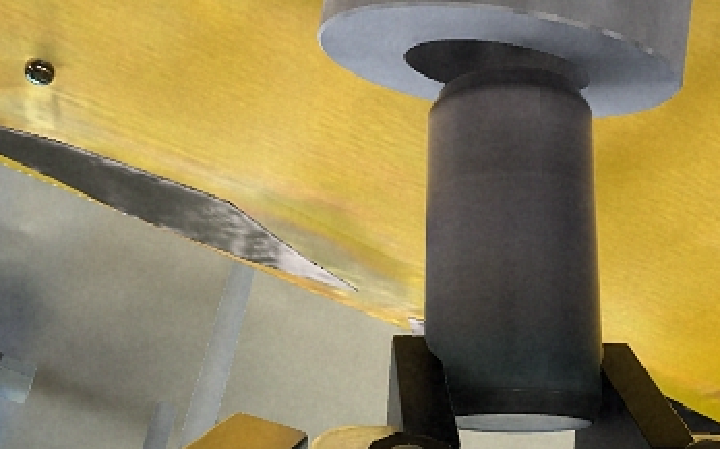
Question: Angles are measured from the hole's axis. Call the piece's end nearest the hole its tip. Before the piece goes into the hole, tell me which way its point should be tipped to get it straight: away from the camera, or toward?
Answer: Toward
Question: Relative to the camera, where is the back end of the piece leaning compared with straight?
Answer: Toward the camera
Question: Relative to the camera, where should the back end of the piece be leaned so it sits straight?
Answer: Away from the camera
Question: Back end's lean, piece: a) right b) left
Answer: a
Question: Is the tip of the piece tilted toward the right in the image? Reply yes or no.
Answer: no
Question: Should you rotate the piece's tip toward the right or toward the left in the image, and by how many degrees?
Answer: Toward the right, 8°
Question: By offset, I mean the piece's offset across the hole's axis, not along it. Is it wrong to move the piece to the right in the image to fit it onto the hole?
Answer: Yes
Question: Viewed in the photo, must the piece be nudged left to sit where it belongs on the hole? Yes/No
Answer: Yes
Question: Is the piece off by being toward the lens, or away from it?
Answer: Toward the lens, 2.4 mm.
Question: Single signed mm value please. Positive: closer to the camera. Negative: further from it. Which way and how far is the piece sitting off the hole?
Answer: 2.4
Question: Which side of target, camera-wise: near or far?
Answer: Near.
